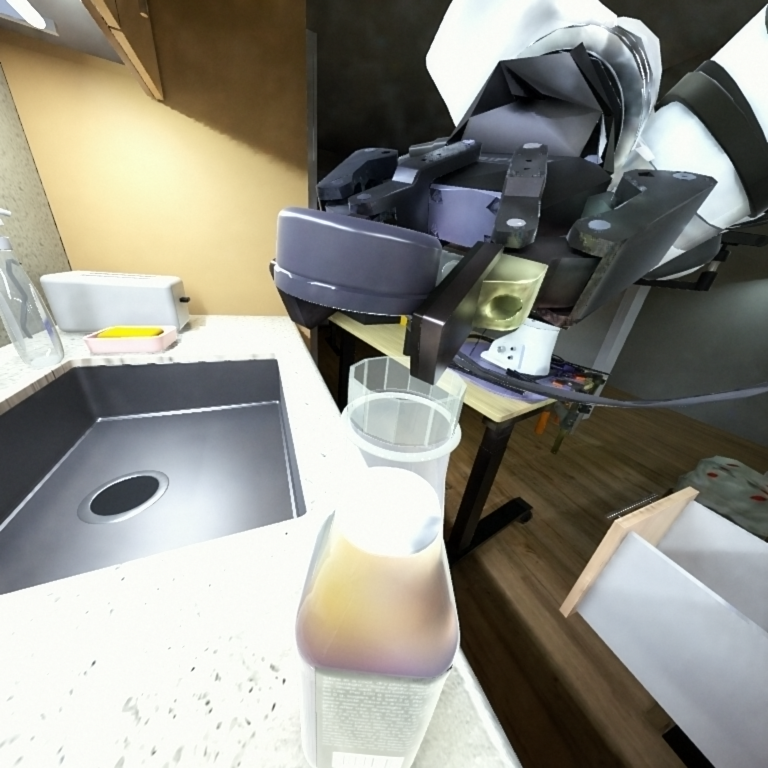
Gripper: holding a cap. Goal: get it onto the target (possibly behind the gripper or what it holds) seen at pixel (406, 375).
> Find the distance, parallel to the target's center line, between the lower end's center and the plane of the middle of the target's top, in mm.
22.1 mm
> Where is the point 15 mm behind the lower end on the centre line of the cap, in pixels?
[365, 228]
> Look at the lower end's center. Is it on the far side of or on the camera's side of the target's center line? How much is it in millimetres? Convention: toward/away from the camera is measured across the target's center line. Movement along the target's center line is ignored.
camera's side, 0.6 mm
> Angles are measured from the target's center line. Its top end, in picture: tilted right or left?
right
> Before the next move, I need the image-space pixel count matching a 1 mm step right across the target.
3.3
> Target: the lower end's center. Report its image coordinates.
[357, 293]
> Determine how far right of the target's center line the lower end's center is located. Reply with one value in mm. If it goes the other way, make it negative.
-15.9
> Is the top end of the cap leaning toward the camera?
Yes
